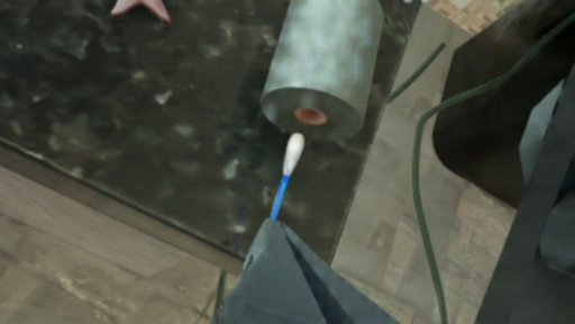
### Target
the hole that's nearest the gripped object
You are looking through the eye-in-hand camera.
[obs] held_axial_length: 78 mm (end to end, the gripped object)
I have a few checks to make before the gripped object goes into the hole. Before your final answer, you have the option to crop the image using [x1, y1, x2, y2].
[240, 80, 360, 200]
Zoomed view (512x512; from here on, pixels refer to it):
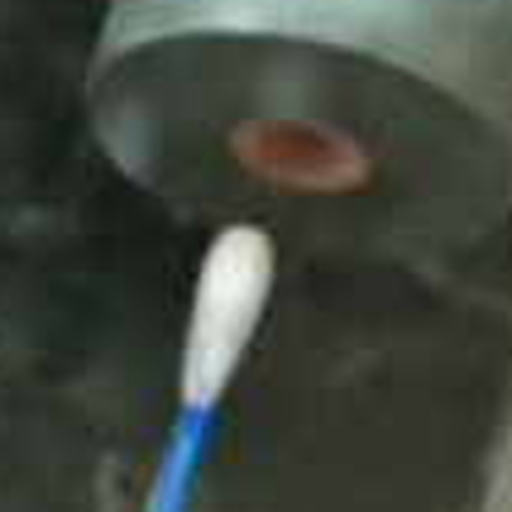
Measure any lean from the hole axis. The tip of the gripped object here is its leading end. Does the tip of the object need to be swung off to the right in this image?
No.
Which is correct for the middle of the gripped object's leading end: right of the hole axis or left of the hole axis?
left
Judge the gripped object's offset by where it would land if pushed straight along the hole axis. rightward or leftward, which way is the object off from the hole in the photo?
leftward
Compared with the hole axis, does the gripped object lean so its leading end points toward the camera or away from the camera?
toward
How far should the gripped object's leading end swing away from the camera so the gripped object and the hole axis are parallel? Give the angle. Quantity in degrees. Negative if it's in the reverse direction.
+9
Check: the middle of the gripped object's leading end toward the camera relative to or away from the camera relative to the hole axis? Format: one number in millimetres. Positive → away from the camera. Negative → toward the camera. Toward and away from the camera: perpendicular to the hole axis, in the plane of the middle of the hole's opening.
+4
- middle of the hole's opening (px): (299, 155)
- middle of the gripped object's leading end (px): (250, 230)
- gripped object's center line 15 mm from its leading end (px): (200, 391)
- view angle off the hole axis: 62°
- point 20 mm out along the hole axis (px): (246, 365)
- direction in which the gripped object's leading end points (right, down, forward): [0.29, -0.93, 0.22]
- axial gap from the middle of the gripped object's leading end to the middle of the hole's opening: 6 mm
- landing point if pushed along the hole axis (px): (265, 171)
